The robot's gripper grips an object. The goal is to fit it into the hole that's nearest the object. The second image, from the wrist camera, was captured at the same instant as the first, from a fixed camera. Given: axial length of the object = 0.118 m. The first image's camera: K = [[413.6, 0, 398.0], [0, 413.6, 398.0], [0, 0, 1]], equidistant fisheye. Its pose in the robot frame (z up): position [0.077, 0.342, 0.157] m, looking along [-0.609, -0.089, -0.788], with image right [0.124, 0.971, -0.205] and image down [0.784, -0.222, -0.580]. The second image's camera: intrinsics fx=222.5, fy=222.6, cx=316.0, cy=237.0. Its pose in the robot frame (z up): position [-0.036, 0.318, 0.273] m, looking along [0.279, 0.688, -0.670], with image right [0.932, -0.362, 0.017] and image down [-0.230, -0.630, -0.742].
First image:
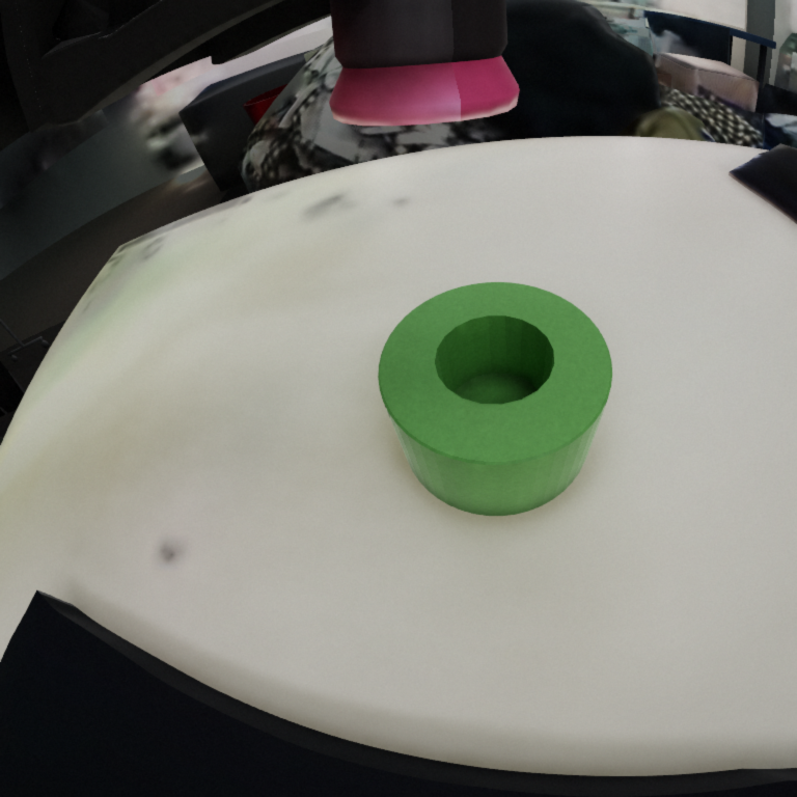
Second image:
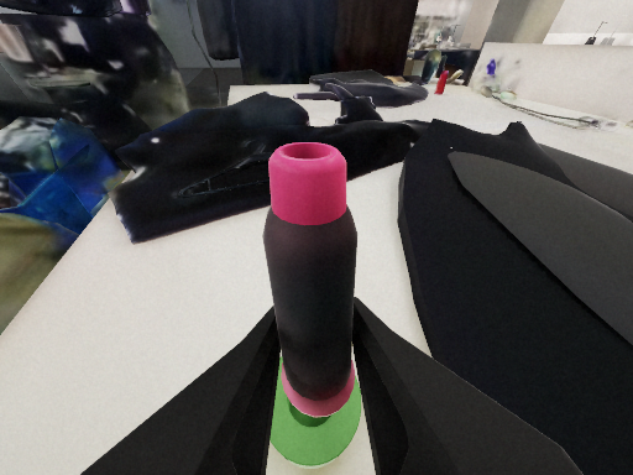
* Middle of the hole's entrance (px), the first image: (494, 355)
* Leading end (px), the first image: (424, 102)
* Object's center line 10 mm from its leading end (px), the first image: (420, 60)
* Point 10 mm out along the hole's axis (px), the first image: (493, 336)
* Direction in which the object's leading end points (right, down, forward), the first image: [0.12, 0.59, 0.80]
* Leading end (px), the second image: (318, 372)
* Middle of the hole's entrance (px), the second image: (311, 394)
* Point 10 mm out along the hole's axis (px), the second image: (311, 391)
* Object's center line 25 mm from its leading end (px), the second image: (317, 350)
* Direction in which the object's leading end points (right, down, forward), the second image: [0.01, 0.80, 0.61]
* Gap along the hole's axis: 89 mm
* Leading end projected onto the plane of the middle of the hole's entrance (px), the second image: (315, 408)
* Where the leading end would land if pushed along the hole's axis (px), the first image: (466, 361)

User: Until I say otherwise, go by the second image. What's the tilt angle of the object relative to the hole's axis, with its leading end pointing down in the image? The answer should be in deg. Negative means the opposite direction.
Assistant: 5

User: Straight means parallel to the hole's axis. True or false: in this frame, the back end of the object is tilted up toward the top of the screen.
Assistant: True

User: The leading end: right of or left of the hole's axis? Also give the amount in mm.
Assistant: 4 mm right

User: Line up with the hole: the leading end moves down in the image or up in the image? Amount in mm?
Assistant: 10 mm up

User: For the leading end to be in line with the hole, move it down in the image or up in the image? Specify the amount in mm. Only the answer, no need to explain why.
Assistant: 10 mm up

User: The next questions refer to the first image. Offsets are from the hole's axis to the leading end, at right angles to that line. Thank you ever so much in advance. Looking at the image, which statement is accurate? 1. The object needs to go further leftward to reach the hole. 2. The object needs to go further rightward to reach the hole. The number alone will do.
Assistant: 2

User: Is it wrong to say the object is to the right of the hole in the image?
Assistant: Yes

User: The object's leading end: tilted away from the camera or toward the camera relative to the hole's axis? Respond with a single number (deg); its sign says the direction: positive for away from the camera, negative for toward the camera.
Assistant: -1

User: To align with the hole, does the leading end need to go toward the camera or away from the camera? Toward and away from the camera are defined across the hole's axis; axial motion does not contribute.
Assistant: Away
